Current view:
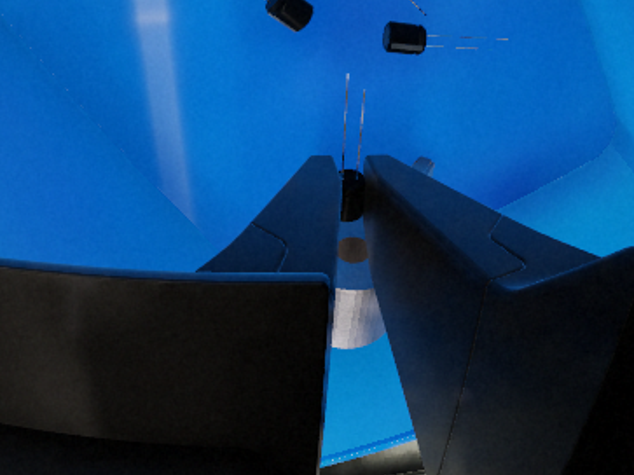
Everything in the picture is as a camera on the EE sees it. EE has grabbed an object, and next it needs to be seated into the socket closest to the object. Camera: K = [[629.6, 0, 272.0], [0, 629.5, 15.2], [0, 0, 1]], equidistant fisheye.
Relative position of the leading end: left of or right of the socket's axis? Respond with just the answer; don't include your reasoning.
Left
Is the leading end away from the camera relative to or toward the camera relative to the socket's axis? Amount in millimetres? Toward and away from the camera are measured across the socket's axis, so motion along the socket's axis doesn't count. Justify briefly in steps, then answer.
Leading end at (346,211), socket at (353,249)
Gap along the axis ≈ 16.0 mm
Pushed straight in, it lands at (339,268)
Its miss has a component of 19.9 px toward the camera
Scale that way ≈ 3.77 px/mm
Offset = 19.9 / 3.77 = 5.3 mm
Answer: Toward, 5.3 mm
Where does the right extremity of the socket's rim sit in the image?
(371,251)
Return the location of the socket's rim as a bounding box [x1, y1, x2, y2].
[335, 236, 371, 263]
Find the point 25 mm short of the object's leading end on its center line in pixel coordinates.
(357,96)
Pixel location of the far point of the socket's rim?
(354,236)
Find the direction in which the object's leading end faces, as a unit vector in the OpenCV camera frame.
[0.00, 0.89, 0.46]
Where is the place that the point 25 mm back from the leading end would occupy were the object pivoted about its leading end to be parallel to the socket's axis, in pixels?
(357,96)
